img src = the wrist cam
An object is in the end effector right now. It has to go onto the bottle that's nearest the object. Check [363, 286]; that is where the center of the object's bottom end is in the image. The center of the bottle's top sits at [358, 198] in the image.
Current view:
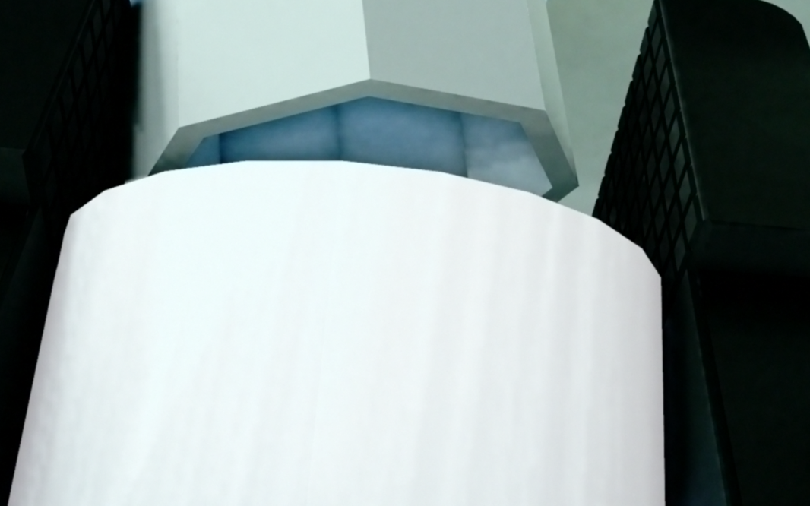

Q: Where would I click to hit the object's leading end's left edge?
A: [71, 266]

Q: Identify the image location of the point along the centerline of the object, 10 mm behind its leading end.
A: [345, 483]

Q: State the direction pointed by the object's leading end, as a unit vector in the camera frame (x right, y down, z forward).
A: [0.06, -0.92, 0.39]

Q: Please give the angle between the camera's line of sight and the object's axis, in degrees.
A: 71°

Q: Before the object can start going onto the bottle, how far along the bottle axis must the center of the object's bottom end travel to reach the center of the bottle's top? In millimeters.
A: 6 mm

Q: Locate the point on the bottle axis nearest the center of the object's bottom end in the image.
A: [367, 296]

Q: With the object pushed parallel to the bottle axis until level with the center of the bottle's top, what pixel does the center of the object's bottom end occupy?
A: [354, 185]

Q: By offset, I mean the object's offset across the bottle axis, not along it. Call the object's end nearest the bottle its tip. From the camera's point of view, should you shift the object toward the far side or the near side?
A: The far side

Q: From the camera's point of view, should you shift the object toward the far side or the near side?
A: The far side

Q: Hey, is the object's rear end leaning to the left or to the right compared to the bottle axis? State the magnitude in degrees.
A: Left, 10°

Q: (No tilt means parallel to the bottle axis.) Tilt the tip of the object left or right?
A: Left

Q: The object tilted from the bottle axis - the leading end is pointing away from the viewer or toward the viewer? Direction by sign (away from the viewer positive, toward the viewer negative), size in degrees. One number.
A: -2

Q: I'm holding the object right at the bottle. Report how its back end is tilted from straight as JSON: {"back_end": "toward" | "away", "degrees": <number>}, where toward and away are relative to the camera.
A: {"back_end": "away", "degrees": 2}
